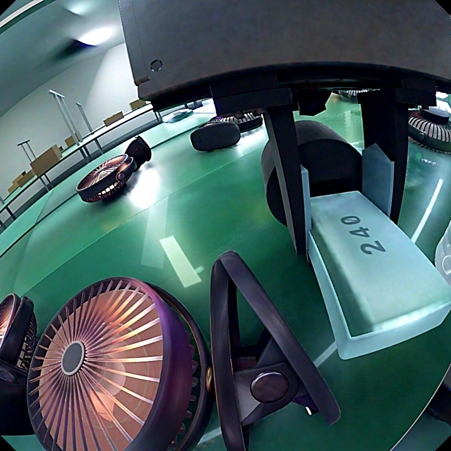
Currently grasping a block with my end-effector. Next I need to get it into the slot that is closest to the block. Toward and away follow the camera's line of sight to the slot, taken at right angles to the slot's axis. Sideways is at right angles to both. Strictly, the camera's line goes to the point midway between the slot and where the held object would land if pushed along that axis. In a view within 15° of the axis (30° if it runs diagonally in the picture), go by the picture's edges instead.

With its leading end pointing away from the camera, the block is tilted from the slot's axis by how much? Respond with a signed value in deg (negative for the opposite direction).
11.5
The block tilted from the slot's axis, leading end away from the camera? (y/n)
Yes
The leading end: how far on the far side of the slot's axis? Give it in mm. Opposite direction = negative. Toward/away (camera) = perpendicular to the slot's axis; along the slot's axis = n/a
2.7
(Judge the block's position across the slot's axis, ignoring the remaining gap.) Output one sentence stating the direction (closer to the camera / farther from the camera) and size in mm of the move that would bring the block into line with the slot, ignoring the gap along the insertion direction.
Move it 2.7 mm closer to the camera.
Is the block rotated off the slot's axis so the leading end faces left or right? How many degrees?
Left, 6.1°
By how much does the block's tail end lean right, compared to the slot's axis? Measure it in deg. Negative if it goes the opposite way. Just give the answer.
6.1
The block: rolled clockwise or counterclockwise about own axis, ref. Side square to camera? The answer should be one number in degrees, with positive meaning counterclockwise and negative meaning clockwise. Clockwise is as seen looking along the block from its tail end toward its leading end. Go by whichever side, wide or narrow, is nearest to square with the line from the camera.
-33.9
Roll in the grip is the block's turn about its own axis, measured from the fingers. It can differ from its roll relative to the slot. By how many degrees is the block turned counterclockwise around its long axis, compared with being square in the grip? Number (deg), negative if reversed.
0.5
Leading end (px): (327, 205)
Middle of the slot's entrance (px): (321, 192)
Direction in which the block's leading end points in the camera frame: [0.09, -0.49, 0.87]
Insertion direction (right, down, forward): [0.05, -0.67, 0.74]
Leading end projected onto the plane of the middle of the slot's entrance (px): (322, 195)
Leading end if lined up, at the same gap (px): (326, 202)
